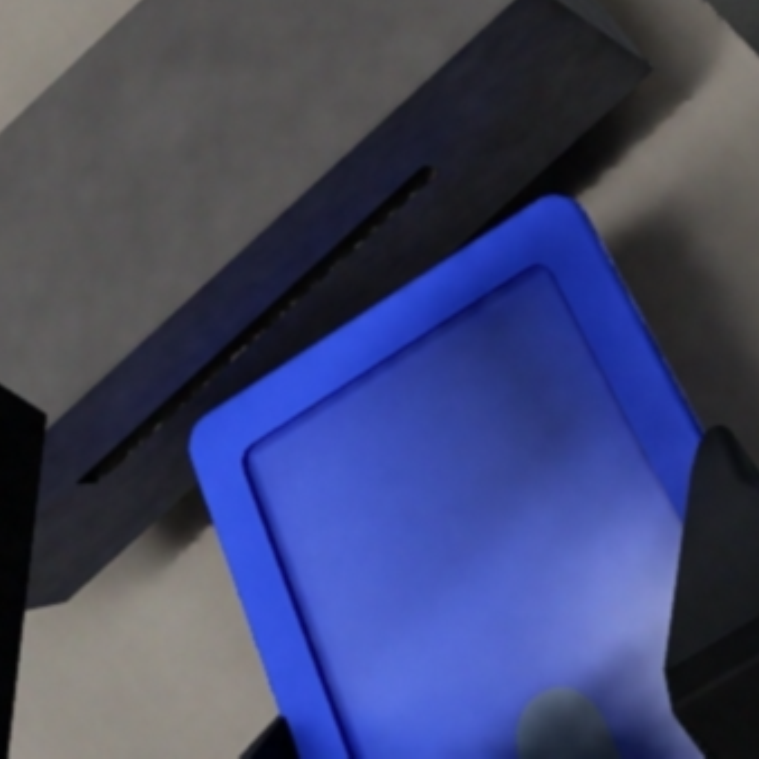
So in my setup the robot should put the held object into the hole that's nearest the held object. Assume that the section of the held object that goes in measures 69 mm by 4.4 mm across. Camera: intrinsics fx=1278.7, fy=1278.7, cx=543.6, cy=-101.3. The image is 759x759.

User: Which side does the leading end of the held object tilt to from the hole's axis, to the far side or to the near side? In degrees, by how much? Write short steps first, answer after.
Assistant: If it were straight, the held object would be seen about 70° from end-on
It's seen about 76° from end-on
Its back end leans 76 - 70 = 6° to the far side, so its leading end points to the near side
Answer: 6 degrees to the near side

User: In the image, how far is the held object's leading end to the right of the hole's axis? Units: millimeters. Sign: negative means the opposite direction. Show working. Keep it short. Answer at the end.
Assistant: Leading end at (373, 308), hole at (258, 327)
Gap along the axis ≈ 7.4 mm
Pushed straight in, it lands at (349, 268)
Its miss has a component of 108.5 px right
Scale that way ≈ 7.14 px/mm
Offset = 108.5 / 7.14 = 15.2 mm
Answer: 15.2

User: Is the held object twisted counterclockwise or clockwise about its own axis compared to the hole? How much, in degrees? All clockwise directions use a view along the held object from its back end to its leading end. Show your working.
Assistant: Across its leading end, its midline runs from (193, 425) to (561, 187)
Matched to the hole, that would run from (197, 424) to (559, 187)
So it's rolled about 1° clockwise
Answer: 1 degree clockwise

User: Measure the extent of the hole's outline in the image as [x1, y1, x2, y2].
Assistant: [73, 164, 442, 484]

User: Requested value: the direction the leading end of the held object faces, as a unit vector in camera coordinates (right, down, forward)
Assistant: [-0.46, -0.77, 0.45]

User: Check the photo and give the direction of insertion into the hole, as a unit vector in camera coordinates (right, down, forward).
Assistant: [-0.56, -0.66, 0.50]

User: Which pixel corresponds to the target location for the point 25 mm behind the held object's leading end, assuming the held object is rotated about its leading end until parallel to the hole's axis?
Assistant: (465, 458)

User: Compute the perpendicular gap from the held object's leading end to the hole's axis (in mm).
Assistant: 15.2
